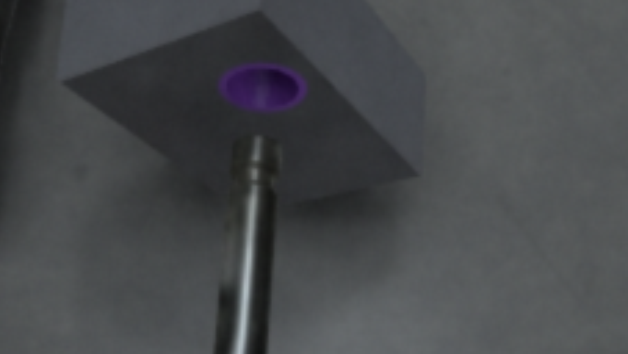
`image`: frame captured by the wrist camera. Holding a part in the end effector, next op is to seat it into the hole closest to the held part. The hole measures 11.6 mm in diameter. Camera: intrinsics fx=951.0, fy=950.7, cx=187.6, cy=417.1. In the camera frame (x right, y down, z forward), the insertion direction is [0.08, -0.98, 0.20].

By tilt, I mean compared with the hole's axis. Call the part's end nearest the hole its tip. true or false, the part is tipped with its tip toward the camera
false
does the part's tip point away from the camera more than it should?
yes
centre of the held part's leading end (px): (256, 146)
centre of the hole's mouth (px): (262, 88)
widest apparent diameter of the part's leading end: 50 px
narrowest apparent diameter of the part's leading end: 27 px
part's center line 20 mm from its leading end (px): (247, 262)
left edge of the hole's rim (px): (226, 86)
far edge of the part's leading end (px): (255, 160)
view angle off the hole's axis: 59°
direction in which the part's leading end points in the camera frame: [0.09, -0.96, 0.26]
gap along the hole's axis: 10.0 mm
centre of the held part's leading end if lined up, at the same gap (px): (258, 145)
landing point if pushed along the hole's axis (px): (261, 90)
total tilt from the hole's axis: 4°
